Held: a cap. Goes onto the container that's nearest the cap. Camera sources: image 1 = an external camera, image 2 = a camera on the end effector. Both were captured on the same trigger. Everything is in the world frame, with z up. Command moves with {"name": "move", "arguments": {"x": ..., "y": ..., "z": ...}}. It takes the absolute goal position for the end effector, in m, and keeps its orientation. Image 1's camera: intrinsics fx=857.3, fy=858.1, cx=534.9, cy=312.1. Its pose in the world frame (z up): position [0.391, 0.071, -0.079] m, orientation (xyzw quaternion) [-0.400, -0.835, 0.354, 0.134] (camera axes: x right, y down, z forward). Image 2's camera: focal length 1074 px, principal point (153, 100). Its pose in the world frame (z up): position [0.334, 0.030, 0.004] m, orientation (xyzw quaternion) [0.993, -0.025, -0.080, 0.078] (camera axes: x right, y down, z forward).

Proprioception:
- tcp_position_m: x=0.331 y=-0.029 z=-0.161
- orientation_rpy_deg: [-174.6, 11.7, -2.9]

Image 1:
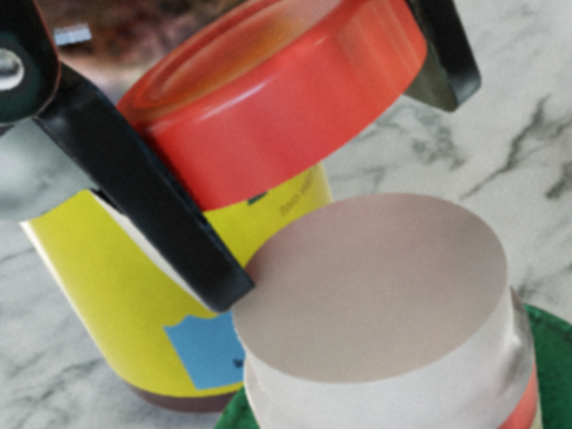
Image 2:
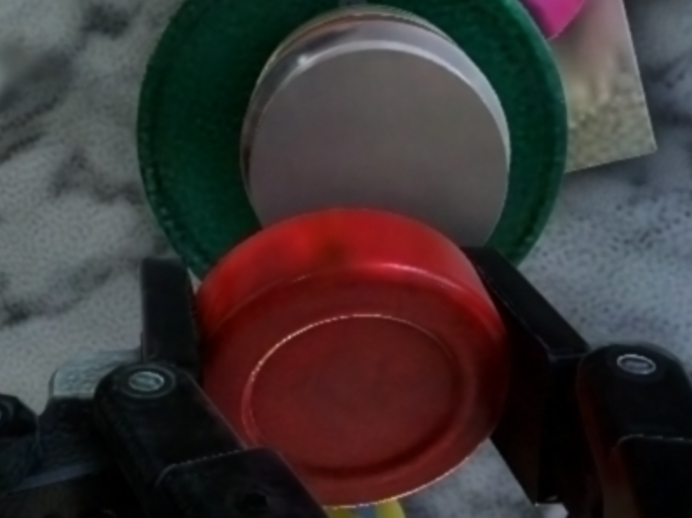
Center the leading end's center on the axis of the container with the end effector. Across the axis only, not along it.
{"name": "move", "arguments": {"x": 0.338, "y": -0.010, "z": -0.161}}
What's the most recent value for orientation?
[-174.6, 11.7, -2.9]
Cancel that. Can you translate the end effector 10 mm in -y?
{"name": "move", "arguments": {"x": 0.331, "y": -0.039, "z": -0.161}}
